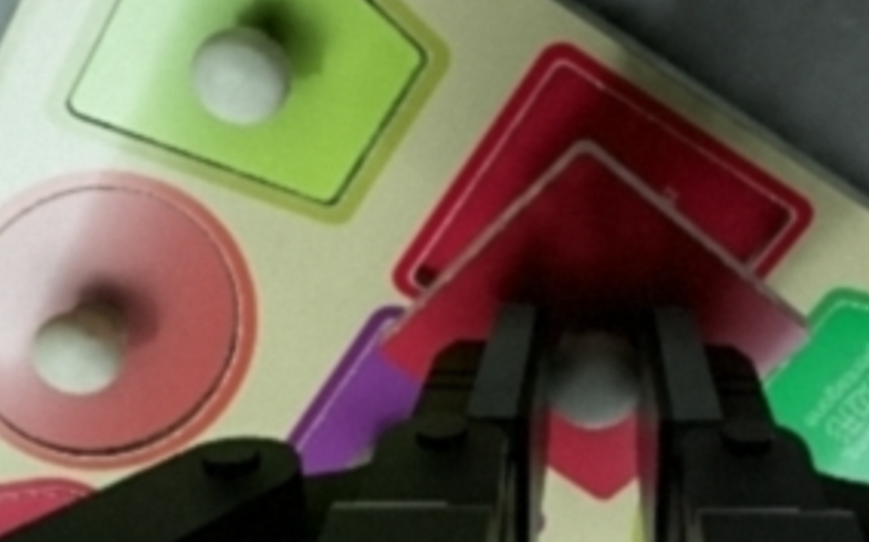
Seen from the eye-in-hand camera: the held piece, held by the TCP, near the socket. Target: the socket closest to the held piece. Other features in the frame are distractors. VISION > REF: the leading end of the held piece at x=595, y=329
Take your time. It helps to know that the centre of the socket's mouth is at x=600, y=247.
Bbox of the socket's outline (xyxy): [407, 58, 798, 408]
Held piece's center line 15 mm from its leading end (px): x=594, y=400
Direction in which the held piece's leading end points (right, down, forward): [-0.02, -0.54, 0.84]
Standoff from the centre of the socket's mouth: 24 mm
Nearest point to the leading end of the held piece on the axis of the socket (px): x=599, y=327
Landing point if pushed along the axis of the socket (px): x=596, y=248

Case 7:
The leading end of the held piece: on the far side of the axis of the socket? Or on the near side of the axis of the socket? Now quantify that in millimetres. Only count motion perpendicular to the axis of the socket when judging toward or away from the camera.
0 mm

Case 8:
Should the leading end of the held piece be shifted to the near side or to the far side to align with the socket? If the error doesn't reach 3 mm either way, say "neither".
neither

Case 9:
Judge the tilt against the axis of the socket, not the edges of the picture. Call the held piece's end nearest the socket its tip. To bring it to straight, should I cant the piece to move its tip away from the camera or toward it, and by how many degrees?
Tip away from the camera, 5°

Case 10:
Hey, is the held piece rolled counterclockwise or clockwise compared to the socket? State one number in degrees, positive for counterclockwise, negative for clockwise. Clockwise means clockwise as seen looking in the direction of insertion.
-9
